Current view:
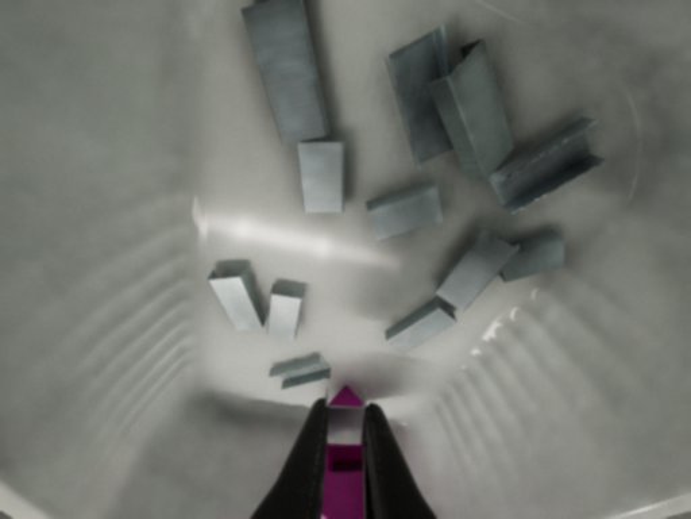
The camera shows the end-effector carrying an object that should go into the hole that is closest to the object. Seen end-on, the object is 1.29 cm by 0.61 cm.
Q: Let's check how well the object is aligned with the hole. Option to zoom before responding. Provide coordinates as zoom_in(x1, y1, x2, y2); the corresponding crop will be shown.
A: zoom_in(260, 350, 420, 510)
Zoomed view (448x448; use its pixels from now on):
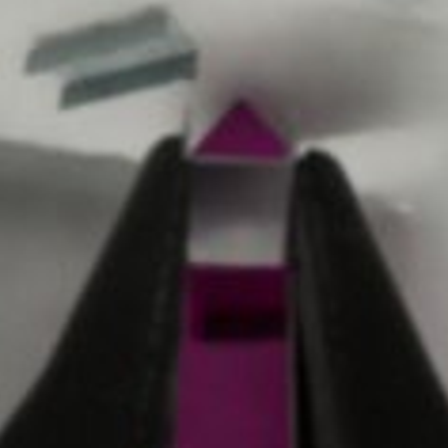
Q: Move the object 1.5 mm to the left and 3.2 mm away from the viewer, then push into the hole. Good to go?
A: Not yet. Tilt the object's tail end 5° to the left and 2° away from the viewer, pivoting on its leading end. Then make that move, and guide it straight in.
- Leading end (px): (236, 238)
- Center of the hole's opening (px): (239, 304)
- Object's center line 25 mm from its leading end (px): (240, 150)
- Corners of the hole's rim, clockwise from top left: (191, 272), (287, 269), (290, 339), (188, 341)
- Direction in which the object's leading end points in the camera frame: [-0.02, 0.81, 0.59]
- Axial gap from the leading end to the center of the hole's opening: 32.3 mm
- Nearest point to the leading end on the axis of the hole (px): (220, 216)
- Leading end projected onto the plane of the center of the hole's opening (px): (252, 324)
